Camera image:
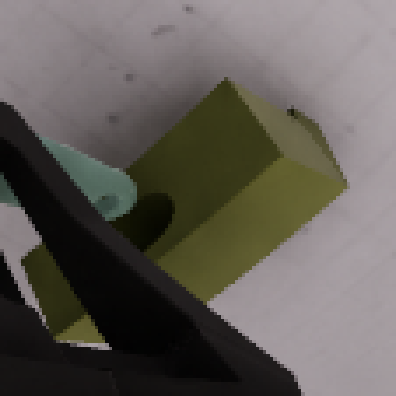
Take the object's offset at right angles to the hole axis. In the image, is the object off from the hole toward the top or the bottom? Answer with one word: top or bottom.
top

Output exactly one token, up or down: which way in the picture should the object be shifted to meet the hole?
down

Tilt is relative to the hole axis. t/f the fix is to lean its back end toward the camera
true

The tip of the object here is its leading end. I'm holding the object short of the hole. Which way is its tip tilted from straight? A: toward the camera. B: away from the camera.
A

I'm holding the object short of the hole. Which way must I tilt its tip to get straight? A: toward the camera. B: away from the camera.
B

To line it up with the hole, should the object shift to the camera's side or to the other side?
the other side
